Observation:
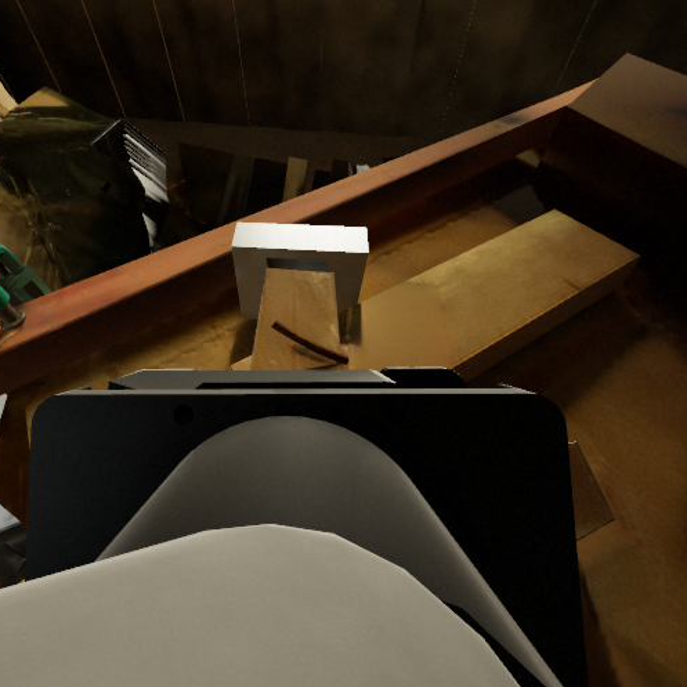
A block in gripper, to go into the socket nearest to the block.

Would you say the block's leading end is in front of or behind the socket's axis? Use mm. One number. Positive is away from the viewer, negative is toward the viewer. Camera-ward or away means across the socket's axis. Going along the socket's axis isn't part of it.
-26.2
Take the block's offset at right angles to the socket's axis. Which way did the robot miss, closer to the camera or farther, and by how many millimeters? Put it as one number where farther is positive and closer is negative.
-26.2 mm
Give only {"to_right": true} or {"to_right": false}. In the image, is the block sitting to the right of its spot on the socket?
{"to_right": true}
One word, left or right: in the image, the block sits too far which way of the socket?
right
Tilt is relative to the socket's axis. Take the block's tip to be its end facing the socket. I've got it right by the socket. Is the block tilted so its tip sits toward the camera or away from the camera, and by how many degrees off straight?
Tip away from the camera, 13°
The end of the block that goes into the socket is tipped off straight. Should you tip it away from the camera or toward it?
toward
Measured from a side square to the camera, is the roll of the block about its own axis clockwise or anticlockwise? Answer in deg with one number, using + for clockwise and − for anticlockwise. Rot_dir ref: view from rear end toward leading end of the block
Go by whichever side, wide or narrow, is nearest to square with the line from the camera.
0
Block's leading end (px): (301, 289)
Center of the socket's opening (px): (297, 274)
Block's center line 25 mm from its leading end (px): (299, 313)
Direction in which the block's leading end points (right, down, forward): [0.11, -0.59, 0.80]
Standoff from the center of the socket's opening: 36.8 mm
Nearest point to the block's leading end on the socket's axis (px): (294, 312)
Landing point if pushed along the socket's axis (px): (303, 250)
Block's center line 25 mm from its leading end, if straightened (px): (299, 319)
